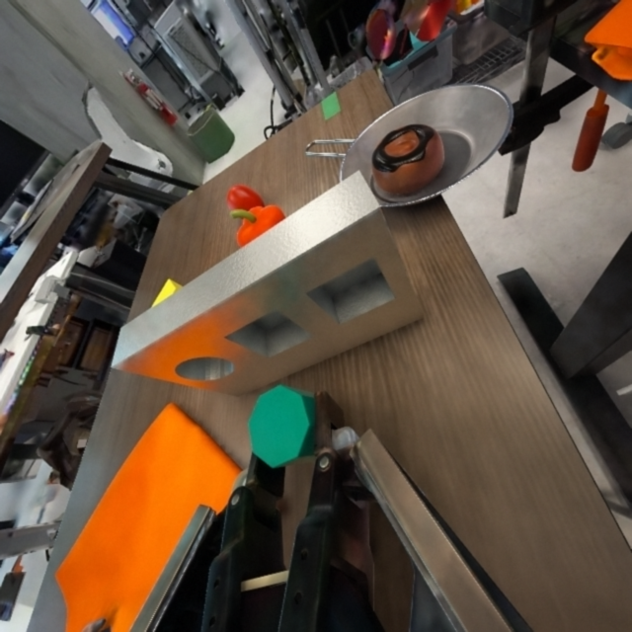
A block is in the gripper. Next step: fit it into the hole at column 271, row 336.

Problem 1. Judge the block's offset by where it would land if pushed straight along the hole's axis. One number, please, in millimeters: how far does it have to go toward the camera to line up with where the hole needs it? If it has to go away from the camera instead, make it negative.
+19.7 mm

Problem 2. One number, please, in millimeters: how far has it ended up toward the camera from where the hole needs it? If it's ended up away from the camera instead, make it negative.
-19.7 mm

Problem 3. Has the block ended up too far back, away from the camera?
Yes

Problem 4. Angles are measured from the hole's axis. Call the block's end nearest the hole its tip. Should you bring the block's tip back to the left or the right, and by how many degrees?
The right, 6°

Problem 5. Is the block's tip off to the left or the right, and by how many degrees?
The left, 6°

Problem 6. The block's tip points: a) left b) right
a

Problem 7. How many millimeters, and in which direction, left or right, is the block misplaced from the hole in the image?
6.6 mm, right

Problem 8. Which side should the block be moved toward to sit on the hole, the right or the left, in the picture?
left
